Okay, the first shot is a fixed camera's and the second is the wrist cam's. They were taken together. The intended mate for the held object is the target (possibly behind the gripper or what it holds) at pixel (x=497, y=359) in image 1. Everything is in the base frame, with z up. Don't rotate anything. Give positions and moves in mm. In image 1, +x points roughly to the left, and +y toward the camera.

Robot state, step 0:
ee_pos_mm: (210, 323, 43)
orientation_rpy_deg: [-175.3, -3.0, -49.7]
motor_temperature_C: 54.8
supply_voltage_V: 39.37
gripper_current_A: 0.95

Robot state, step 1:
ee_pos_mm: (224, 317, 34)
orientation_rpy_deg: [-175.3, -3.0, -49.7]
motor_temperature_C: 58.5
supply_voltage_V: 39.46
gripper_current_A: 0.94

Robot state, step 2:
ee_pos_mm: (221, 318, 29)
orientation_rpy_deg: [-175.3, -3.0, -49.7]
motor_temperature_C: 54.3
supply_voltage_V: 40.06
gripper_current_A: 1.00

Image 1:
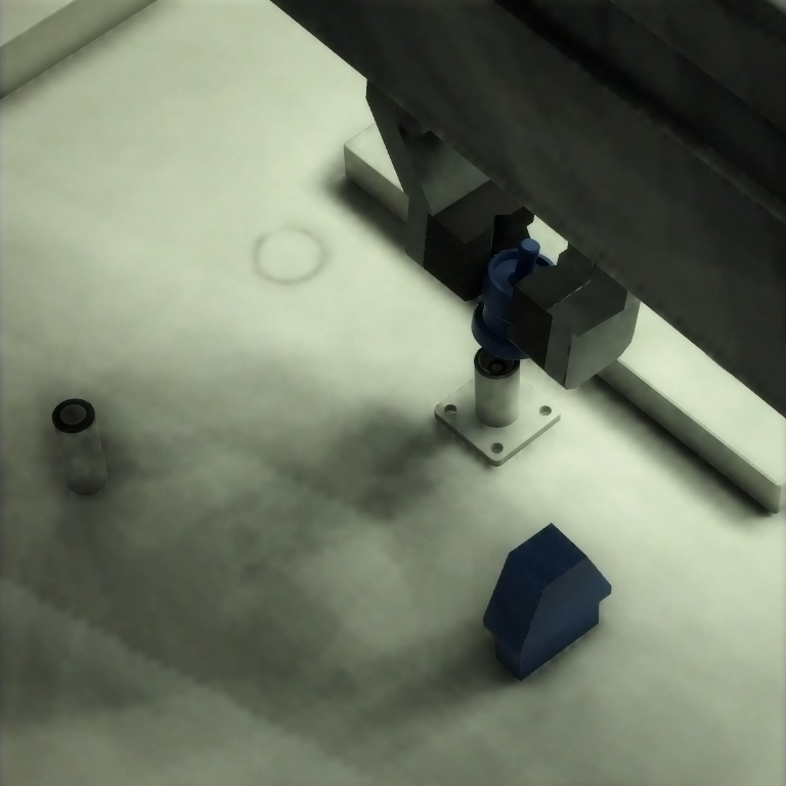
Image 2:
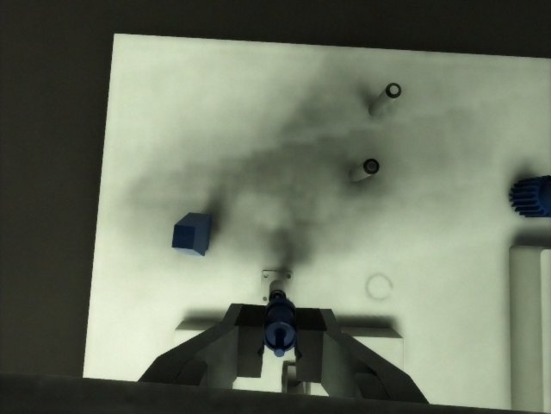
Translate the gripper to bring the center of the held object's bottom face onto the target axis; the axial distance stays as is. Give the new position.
(224, 322, 29)
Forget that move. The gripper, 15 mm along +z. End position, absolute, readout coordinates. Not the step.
(221, 318, 44)
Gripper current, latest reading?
1.00 A
